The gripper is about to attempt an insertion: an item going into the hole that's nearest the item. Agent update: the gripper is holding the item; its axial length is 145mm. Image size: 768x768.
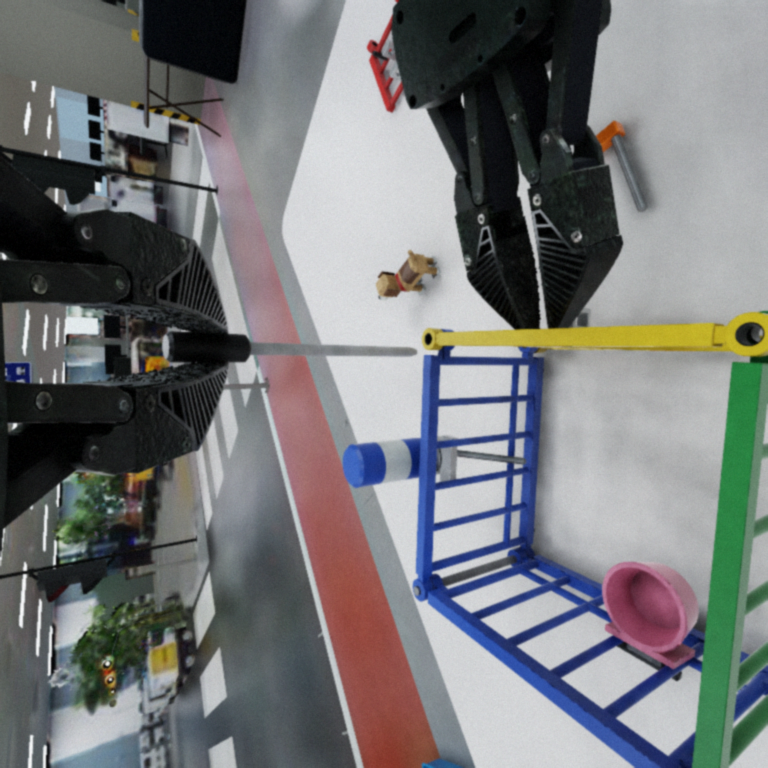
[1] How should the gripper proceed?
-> Tilt the item's back end 9 degrees to the far side, pivoting on its leading end. Shift the item 8.4 mm toward the top of the picture and 1.3 mm to the near side. Then slide it straight in.
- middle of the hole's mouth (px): (428, 339)
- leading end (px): (415, 352)
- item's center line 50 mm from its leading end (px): (350, 350)
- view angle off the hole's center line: 52 degrees

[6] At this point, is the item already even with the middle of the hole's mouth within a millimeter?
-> no
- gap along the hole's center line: 8.5 mm
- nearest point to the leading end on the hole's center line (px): (417, 338)
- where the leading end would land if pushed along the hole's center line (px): (426, 352)
